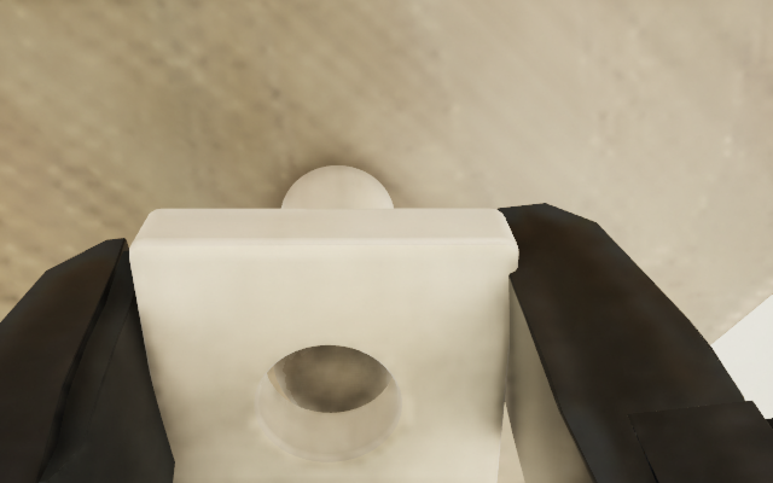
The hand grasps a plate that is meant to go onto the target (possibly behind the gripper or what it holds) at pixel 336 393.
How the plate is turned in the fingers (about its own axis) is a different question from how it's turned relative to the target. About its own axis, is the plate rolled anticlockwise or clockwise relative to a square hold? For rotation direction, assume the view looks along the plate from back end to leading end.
Clockwise

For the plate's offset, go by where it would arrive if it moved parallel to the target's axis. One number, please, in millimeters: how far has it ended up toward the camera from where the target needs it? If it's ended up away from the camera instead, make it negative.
+9.2 mm
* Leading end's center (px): (333, 358)
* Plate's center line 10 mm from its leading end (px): (332, 406)
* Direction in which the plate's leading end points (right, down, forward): [-0.05, -0.45, 0.89]
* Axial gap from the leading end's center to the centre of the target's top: 4.1 mm
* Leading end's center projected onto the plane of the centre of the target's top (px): (333, 341)
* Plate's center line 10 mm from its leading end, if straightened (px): (332, 406)
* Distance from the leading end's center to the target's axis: 9.3 mm
